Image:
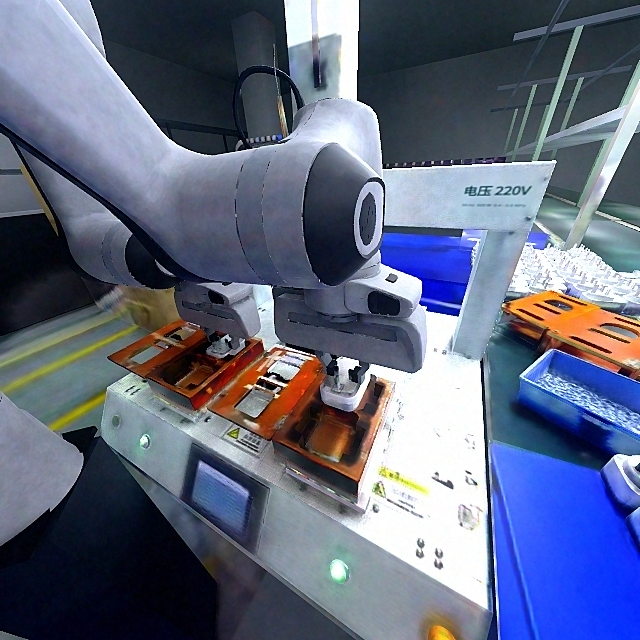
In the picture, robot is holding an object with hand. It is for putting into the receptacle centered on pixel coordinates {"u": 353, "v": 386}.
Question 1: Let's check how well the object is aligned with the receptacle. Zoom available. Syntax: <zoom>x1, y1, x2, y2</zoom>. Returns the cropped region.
<zoom>260, 330, 440, 510</zoom>
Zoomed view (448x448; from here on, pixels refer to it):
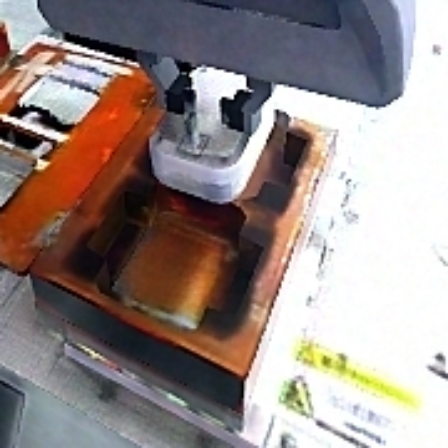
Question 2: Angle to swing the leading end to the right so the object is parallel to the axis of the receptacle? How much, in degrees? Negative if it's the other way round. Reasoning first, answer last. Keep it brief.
Leading end at [215, 147]
50 mm back along its center line: [211, 85]
If it were straight, that would be at [217, 83]
The difference has a component of 5.7 px to the left
At about 1.78 px/mm, that's 5.7 / 1.78 = 3.2 mm
Its upper end leans asin(3.2 / 50) = 4° that way, so its leading end points to the right
Final answer: -4
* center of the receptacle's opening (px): [232, 140]
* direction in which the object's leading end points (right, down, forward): [0.11, 0.84, 0.53]
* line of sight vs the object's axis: 42 degrees
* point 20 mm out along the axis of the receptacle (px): [233, 118]
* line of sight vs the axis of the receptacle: 44 degrees
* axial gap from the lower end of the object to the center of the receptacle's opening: 31.4 mm
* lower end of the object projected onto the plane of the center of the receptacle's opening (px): [215, 182]
